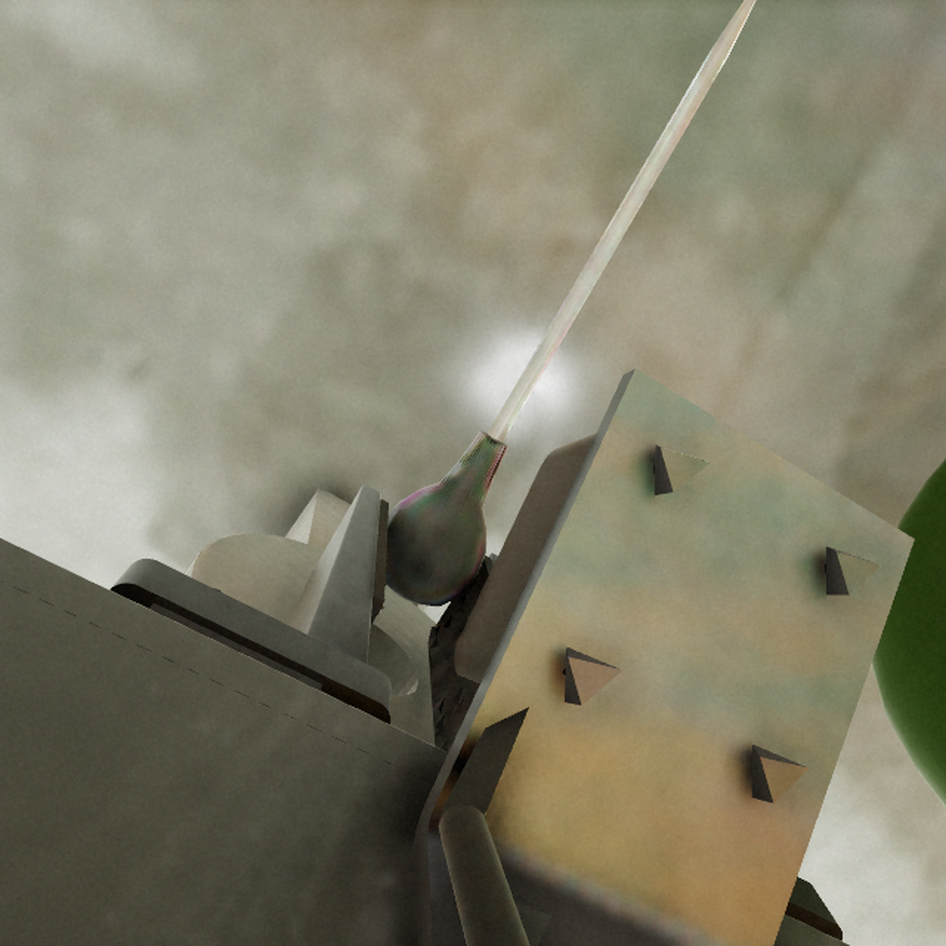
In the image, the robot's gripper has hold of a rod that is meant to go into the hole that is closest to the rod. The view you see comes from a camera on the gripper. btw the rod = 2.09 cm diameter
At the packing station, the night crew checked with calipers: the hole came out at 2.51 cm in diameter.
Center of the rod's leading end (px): x=403, y=593
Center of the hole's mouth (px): x=365, y=649
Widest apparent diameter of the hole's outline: 128 px
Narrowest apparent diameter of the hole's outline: 55 px
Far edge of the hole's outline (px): x=380, y=628
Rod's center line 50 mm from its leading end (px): x=533, y=371
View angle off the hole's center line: 65.3°
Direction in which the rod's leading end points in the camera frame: [-0.50, 0.85, 0.15]
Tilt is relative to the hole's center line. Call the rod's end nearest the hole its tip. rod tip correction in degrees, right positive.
-5.9
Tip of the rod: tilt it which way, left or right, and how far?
5.9° to the left
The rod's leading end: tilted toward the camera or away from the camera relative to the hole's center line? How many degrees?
Toward, 2.4°
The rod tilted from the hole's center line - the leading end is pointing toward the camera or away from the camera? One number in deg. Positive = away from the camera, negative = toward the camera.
-2.4
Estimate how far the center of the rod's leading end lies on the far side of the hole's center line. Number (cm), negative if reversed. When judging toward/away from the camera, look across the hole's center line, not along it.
0.17
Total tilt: 6.4°
